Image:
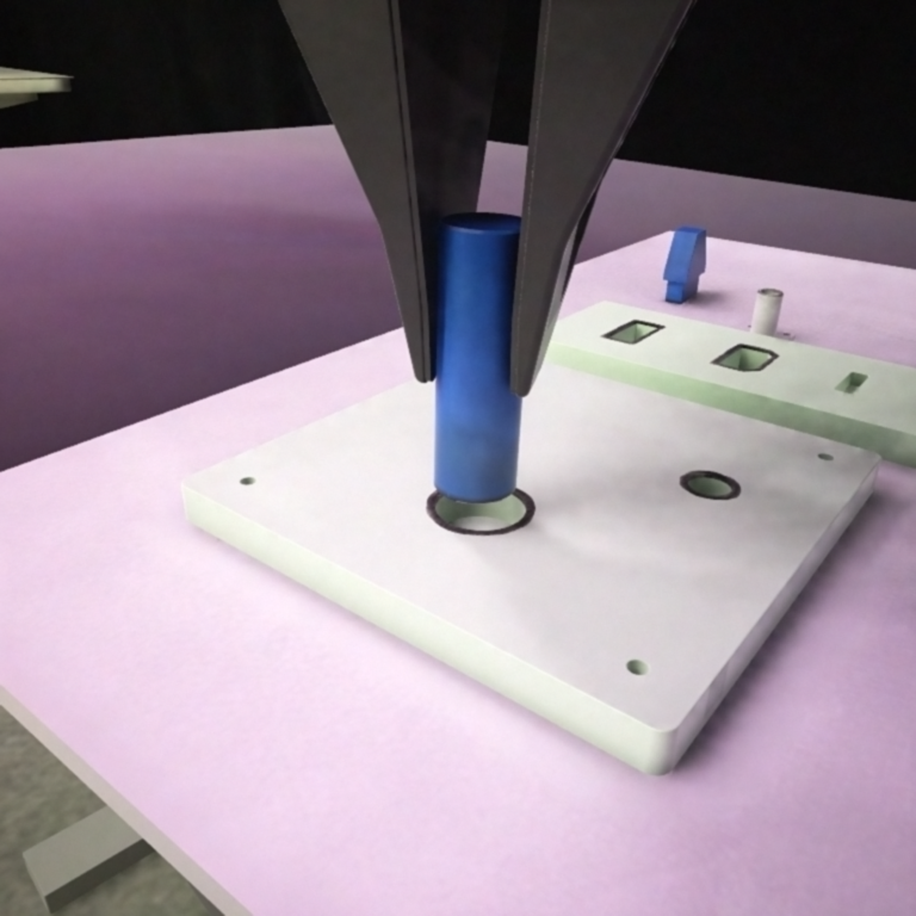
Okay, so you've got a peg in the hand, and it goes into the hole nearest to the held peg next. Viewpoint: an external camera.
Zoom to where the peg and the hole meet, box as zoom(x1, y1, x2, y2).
zoom(270, 170, 710, 610)
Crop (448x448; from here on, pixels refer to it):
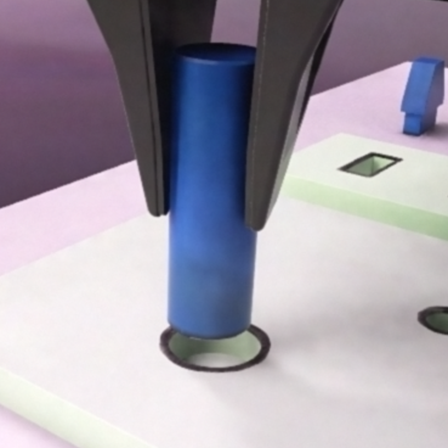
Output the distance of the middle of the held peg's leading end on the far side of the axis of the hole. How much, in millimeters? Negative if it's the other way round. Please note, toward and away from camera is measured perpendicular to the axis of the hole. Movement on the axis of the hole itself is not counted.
-2.7
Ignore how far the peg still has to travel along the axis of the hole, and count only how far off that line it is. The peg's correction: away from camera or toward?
Away from the camera.
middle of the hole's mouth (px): (214, 342)
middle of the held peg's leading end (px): (209, 320)
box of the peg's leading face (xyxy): [166, 301, 251, 342]
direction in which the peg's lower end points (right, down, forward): [-0.03, 0.89, 0.45]
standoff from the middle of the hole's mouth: 6.3 mm
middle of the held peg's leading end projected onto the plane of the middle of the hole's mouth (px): (208, 349)
